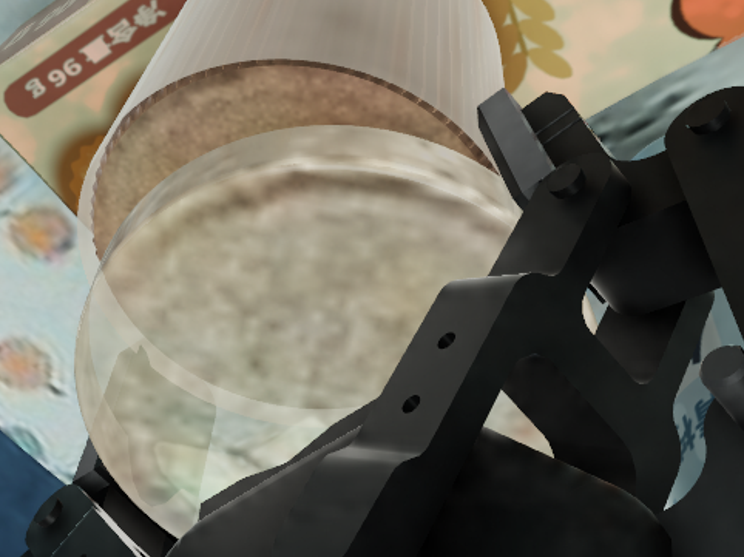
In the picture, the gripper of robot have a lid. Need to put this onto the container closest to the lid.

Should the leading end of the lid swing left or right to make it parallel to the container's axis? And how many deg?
right, 4 degrees
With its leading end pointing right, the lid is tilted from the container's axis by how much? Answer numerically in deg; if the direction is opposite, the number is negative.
-4
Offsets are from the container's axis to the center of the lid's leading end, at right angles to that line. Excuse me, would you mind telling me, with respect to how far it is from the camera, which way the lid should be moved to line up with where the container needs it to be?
Nearer the camera
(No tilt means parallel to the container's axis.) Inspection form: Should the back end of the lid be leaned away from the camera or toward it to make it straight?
The back end should be leaned 6° away from the camera.
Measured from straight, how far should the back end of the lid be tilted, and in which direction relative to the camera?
6°, away from the camera
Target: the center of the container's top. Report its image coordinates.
[293, 253]
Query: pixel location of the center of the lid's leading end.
[332, 351]
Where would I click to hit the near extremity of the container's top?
[324, 64]
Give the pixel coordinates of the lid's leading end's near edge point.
[374, 127]
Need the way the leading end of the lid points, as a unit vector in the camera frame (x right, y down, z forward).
[0.12, -0.41, 0.90]
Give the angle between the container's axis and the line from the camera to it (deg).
37 degrees
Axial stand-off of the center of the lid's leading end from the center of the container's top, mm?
16.6 mm
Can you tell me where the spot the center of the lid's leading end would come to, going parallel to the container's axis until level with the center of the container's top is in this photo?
[341, 288]
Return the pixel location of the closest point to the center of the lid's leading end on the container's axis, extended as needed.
[280, 313]
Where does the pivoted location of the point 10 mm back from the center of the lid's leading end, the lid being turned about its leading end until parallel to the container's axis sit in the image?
[325, 393]
